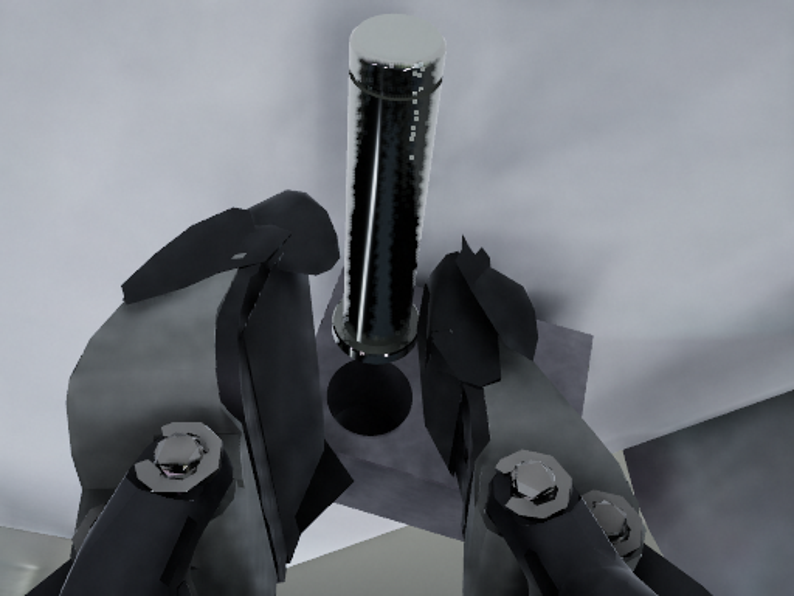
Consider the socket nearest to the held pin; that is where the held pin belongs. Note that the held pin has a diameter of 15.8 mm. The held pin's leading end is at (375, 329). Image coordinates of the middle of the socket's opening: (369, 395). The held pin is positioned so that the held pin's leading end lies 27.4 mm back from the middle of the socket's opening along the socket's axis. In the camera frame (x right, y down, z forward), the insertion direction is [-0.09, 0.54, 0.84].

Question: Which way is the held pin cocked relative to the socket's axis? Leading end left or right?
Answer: right

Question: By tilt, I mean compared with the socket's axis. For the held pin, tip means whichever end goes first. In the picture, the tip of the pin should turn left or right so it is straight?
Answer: left
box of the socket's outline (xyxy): [326, 357, 412, 435]
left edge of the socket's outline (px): (327, 390)
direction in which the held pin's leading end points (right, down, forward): [-0.07, 0.64, 0.77]

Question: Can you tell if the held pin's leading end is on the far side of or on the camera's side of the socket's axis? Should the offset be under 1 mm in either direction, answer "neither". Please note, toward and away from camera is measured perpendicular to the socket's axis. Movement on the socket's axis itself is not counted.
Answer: neither
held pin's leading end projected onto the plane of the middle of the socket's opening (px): (367, 395)
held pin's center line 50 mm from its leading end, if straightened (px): (402, 125)

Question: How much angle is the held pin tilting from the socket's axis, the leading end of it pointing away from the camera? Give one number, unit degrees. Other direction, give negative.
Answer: -7

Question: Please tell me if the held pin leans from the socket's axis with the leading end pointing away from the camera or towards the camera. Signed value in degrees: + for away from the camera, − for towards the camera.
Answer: -7
